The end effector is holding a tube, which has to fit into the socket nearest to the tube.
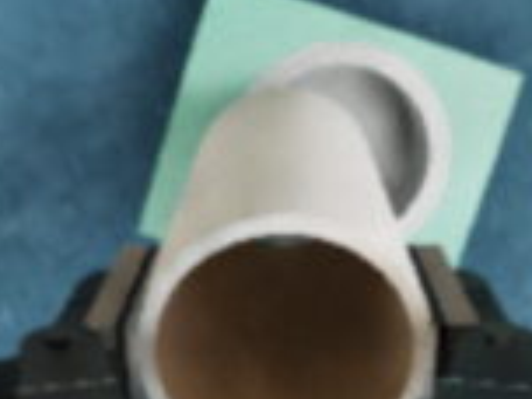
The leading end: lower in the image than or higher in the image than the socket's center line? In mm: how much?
lower, 4.0 mm

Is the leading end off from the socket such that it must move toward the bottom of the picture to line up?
no

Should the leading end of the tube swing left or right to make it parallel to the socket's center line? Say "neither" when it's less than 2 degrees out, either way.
neither

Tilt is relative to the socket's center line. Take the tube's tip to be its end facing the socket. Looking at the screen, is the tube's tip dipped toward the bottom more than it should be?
No

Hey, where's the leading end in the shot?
[283, 174]

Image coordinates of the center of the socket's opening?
[341, 154]

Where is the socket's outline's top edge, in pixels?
[341, 63]

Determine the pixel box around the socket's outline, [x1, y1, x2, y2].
[251, 64, 428, 242]

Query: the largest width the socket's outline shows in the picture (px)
181 px

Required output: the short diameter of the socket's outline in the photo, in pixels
175 px

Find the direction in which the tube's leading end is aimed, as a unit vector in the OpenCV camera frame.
[-0.03, -0.23, 0.97]

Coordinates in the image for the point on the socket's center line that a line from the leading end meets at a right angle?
[343, 158]

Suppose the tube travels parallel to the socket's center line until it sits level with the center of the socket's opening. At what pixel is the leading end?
[283, 170]

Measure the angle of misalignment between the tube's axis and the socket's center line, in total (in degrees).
5 degrees
